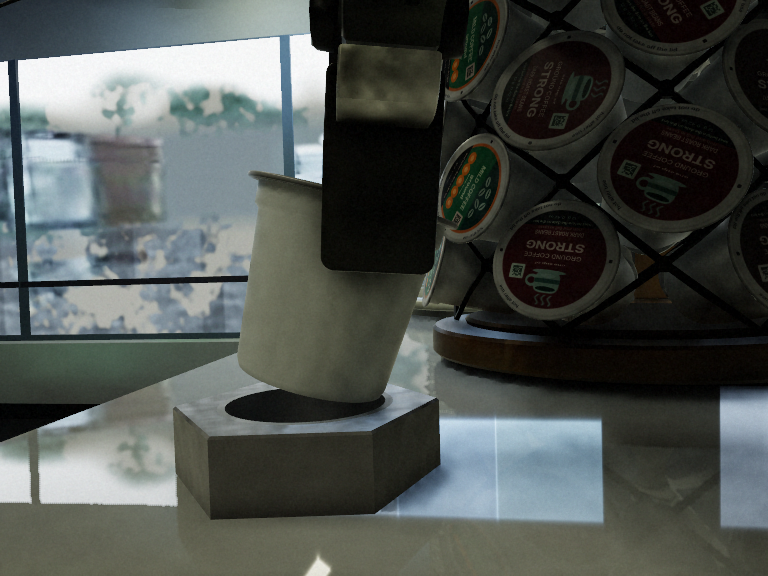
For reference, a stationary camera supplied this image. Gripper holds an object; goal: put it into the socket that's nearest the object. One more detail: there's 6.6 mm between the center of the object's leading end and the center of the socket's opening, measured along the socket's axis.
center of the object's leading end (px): (310, 377)
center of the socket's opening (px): (306, 401)
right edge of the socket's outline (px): (385, 397)
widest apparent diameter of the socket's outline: 161 px
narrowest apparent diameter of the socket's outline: 36 px
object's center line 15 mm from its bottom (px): (325, 318)
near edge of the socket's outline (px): (306, 422)
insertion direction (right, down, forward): [0.03, 1.00, 0.04]
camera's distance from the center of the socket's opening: 15.2 cm
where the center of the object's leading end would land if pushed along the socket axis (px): (311, 404)
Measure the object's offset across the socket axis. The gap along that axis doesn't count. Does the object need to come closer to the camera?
No.
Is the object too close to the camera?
Yes.
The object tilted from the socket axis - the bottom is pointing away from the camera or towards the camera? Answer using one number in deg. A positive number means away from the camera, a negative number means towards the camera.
5
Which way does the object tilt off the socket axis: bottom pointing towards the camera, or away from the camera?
away
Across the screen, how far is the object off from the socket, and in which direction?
1 mm to the right
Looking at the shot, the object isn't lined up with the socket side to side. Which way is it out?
Right
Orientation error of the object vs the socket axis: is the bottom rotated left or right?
left
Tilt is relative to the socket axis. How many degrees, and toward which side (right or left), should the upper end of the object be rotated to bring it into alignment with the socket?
15° to the left
